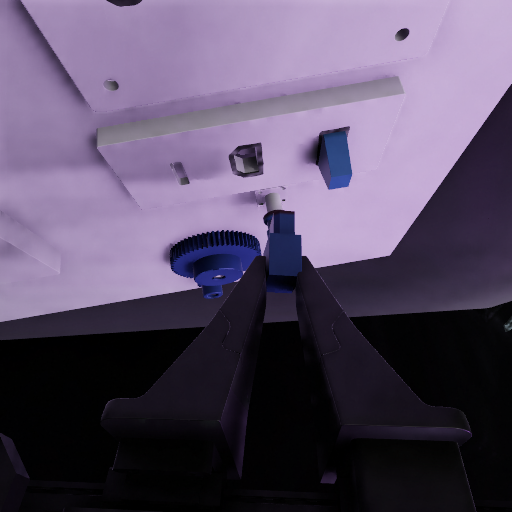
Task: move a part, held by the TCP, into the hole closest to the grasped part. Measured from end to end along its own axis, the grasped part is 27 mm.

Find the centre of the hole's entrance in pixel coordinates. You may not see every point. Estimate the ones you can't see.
x=246, y=162

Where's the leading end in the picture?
x=281, y=220

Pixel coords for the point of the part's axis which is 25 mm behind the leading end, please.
x=281, y=280

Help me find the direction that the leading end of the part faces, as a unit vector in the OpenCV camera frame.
[0.03, -0.93, 0.37]

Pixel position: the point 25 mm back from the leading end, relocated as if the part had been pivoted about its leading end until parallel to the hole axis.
x=293, y=279

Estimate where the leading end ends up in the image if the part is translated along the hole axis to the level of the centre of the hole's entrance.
x=268, y=157

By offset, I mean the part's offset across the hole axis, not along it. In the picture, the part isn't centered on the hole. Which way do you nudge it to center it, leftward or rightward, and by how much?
Leftward, 9.5 mm

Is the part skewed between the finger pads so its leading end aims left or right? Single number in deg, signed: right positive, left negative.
0
